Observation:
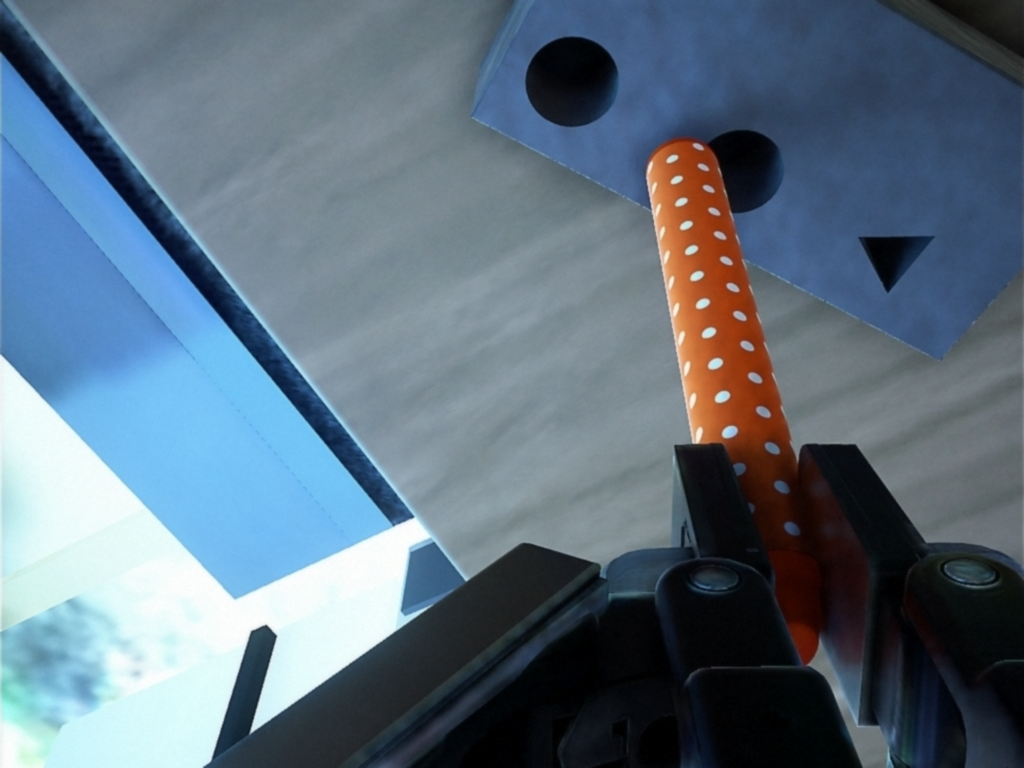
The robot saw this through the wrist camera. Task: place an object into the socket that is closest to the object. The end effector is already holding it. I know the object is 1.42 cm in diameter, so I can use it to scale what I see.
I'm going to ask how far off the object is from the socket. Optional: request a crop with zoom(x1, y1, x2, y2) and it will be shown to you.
zoom(470, 0, 810, 340)
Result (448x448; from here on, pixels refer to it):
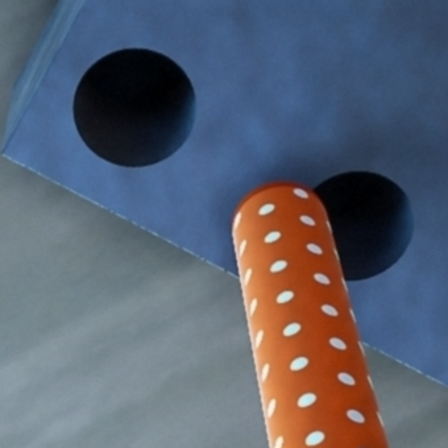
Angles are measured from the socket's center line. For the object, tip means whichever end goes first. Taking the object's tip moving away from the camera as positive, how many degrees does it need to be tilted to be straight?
7.0°
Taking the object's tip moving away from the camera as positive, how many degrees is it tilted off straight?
-7.0°
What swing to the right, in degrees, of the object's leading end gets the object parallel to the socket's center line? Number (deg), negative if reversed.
1.0
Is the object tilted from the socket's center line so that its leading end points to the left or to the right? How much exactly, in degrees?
1.0° left
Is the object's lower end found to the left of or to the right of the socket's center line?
Left
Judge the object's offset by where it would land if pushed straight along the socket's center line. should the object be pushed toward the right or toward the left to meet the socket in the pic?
toward the right
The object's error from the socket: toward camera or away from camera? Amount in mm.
Toward camera, 7.0 mm.
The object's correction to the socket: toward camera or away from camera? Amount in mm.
Away from camera, 7.0 mm.
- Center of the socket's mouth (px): (353, 227)
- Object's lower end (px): (278, 220)
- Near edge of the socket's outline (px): (342, 173)
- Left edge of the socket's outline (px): (295, 241)
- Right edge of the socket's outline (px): (413, 212)
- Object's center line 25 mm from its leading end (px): (298, 314)
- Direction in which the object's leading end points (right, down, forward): [-0.01, -0.65, 0.76]
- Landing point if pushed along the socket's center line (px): (275, 203)
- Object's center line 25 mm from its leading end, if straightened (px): (291, 296)
